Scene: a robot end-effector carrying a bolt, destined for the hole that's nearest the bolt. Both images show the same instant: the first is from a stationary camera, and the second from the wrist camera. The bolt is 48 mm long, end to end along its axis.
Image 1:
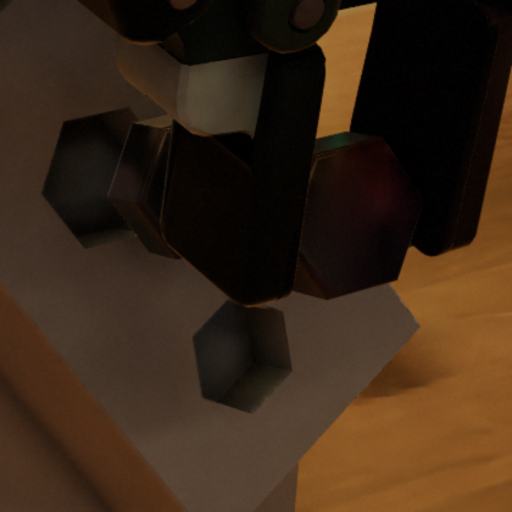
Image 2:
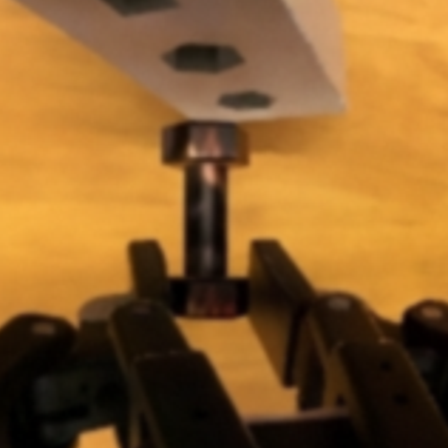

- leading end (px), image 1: (168, 179)
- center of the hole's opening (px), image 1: (107, 177)
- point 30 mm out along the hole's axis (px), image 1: (204, 184)
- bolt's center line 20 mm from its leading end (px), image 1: (241, 194)
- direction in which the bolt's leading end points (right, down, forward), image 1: [-0.49, -0.14, 0.86]
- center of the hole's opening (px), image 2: (202, 59)
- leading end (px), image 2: (205, 125)
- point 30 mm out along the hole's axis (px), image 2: (202, 171)
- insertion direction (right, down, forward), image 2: [0.02, -0.99, 0.10]
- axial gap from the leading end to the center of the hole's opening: 18.2 mm
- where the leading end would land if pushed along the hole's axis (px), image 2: (205, 59)
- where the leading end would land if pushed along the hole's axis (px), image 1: (110, 175)
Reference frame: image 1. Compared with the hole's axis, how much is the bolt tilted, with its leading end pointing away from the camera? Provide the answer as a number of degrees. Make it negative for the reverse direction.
-2.1
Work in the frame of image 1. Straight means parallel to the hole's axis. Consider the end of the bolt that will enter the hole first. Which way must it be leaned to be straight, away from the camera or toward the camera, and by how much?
Away from the camera, 2.1°
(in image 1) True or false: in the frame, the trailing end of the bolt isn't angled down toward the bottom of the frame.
False
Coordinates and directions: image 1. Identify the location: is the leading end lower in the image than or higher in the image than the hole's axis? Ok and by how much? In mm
0.5 mm higher
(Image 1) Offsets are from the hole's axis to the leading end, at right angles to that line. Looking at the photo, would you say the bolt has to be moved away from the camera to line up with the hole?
No
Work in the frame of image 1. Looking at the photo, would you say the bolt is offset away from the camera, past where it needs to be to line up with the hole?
Yes
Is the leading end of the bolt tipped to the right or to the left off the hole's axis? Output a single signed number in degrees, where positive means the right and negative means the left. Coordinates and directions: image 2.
-0.1
